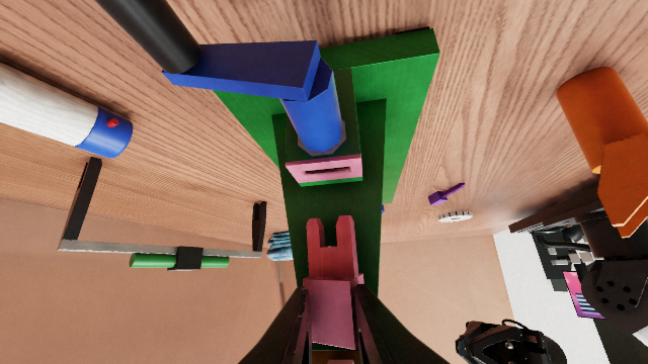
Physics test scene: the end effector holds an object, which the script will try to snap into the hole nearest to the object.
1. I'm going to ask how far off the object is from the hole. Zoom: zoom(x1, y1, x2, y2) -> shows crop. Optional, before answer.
zoom(190, 54, 500, 364)
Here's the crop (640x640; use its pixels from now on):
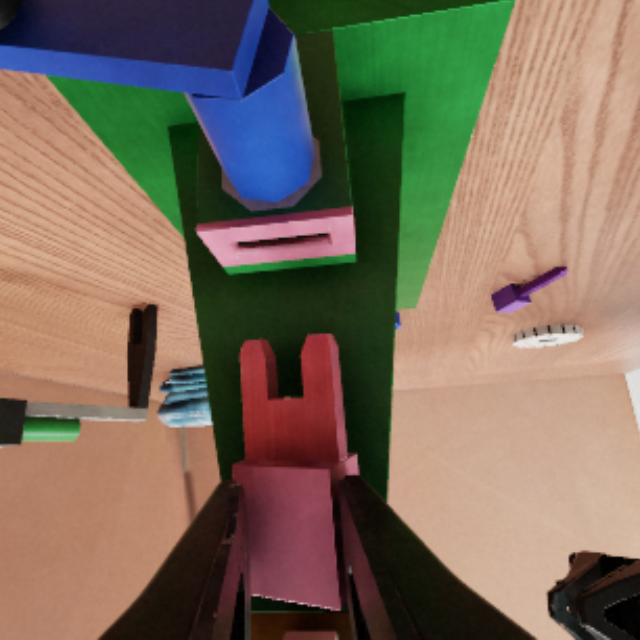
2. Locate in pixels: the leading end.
(286, 337)
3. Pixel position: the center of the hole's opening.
(280, 243)
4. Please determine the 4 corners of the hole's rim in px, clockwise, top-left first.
(231, 243), (327, 233), (329, 243), (237, 253)
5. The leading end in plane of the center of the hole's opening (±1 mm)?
No
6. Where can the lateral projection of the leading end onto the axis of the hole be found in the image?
(285, 339)
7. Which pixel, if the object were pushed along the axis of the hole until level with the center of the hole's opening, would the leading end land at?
(281, 240)
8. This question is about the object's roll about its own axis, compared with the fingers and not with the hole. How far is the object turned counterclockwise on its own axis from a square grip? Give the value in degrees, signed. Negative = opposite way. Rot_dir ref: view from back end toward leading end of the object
28
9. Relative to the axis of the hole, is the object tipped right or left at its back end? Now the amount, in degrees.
Right, 1°
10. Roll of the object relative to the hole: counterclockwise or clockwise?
Counterclockwise
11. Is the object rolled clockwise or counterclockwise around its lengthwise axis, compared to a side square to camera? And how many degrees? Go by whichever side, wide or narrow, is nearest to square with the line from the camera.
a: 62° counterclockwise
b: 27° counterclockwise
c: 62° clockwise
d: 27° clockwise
b
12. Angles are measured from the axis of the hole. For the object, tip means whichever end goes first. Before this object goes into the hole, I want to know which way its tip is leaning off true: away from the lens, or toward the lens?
Toward the lens
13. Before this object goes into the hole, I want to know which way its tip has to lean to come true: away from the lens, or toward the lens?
Away from the lens
